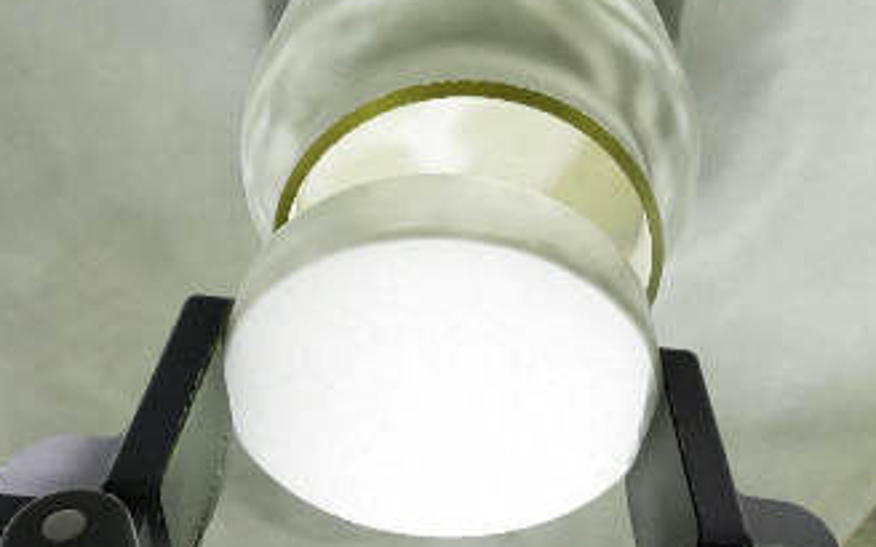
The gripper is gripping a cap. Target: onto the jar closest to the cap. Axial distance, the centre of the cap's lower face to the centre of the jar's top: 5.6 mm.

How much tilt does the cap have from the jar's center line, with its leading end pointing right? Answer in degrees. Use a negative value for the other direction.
0
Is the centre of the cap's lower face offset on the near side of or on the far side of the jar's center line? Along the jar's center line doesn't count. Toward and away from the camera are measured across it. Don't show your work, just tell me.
Far side
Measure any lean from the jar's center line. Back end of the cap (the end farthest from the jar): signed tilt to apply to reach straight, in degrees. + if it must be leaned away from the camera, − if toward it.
-4°
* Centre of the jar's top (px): [468, 276]
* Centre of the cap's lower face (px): [445, 354]
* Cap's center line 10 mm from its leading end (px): [442, 400]
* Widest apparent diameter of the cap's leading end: 417 px
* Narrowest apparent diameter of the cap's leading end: 306 px
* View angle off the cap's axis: 43 degrees
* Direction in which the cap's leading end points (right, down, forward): [0.01, -0.72, 0.70]
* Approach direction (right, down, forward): [0.00, -0.67, 0.74]
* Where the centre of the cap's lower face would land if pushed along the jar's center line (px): [446, 331]
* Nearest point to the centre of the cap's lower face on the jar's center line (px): [467, 298]
